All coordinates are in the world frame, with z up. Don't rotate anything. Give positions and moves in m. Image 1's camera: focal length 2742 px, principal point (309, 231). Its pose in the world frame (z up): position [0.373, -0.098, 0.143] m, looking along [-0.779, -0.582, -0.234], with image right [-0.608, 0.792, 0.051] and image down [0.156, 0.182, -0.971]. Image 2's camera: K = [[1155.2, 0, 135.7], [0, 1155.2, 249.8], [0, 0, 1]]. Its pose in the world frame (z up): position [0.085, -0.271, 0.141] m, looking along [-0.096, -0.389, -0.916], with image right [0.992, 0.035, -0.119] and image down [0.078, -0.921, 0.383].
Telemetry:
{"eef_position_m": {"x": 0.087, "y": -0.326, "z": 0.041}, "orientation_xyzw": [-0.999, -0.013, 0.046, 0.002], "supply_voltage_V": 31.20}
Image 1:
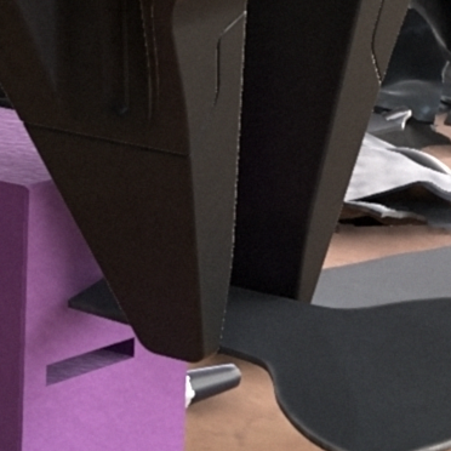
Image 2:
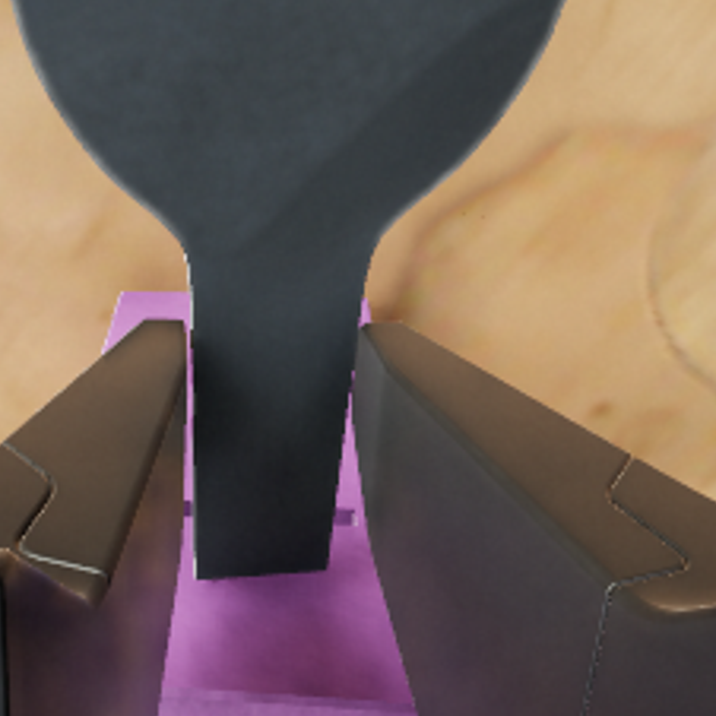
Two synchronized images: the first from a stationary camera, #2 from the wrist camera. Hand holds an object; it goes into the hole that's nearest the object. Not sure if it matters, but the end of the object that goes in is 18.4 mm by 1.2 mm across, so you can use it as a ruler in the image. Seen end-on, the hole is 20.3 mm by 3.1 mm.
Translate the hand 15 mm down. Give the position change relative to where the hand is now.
{"x": 0.000, "y": 0.000, "z": -0.015}
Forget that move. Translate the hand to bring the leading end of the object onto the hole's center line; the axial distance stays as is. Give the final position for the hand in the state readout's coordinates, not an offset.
{"x": 0.087, "y": -0.326, "z": 0.030}
